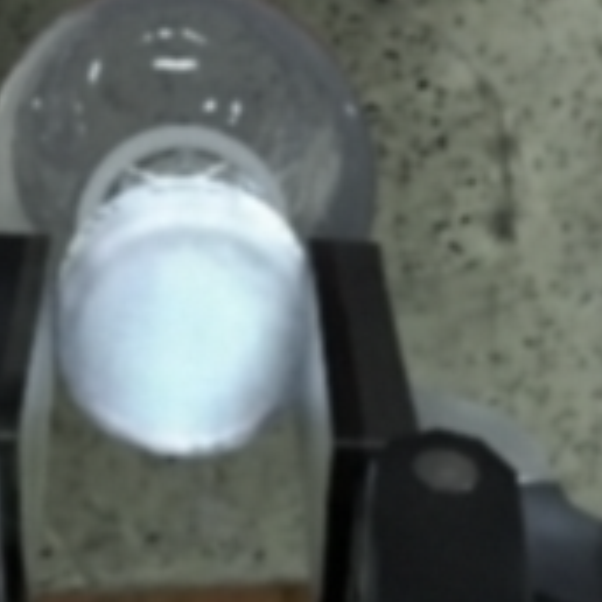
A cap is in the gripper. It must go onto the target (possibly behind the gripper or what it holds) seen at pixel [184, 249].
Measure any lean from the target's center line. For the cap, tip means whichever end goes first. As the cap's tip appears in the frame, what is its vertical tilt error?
Tip tilted up
